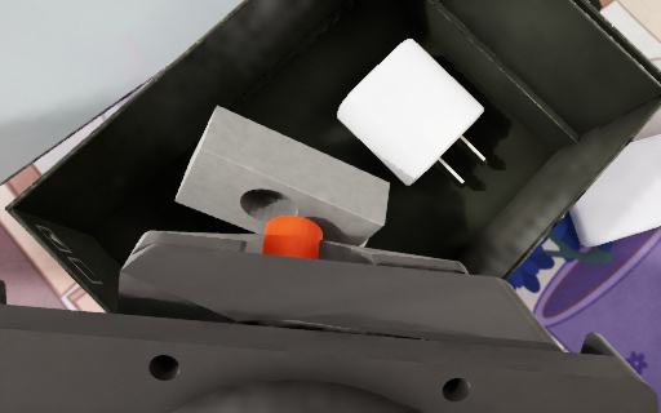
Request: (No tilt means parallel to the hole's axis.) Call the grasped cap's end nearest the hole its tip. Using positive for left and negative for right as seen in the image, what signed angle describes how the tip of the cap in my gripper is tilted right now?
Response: 3°
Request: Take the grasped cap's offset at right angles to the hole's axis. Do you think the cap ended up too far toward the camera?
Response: No
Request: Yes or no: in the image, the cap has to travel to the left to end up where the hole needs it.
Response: Yes
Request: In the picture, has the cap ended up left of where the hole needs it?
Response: No
